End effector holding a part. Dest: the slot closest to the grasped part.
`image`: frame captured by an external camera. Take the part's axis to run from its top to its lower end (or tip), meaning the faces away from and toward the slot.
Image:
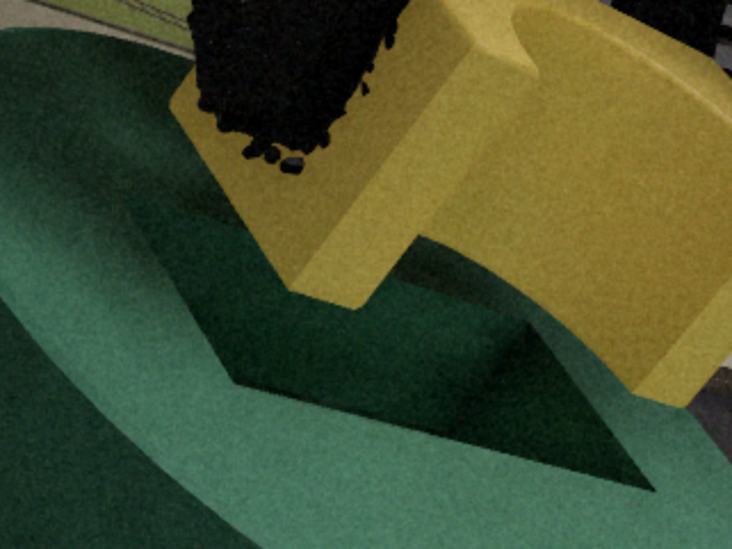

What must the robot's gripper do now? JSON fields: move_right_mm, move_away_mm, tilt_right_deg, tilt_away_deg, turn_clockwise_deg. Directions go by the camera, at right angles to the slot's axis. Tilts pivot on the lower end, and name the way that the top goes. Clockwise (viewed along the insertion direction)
{"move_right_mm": 1.9, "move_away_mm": -0.9, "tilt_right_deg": -1, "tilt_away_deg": 0, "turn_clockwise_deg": 1}
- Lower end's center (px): [437, 269]
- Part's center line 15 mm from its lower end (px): [526, 155]
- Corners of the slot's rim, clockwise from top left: [114, 187], [529, 321], [657, 493], [233, 383]
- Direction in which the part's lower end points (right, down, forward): [-0.60, 0.73, 0.32]
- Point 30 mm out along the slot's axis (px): [573, 119]
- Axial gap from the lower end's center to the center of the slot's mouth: 9 mm
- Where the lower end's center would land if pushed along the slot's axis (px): [388, 335]
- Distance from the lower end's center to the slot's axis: 2 mm
